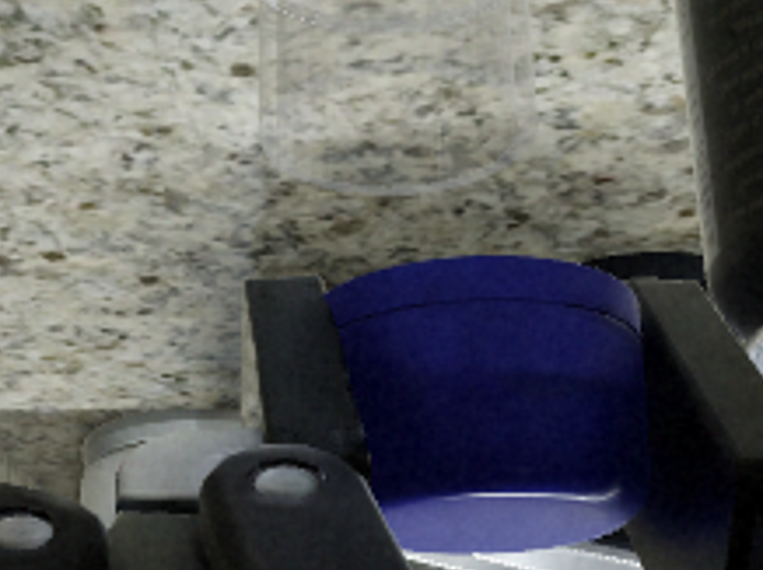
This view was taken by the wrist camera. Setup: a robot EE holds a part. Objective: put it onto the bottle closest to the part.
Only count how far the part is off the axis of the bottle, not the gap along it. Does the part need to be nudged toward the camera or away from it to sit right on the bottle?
Toward it

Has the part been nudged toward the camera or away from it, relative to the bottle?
Away from it

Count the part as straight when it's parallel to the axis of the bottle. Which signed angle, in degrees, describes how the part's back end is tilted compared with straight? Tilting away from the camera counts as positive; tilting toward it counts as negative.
+3°

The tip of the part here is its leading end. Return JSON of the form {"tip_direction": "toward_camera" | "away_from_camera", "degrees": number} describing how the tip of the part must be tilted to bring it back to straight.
{"tip_direction": "away_from_camera", "degrees": 3}

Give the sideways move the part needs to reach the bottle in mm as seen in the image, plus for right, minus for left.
-5.8 mm

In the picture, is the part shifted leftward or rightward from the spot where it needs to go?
It's shifted rightward.

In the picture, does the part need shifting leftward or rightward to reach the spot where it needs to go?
It needs shifting leftward.
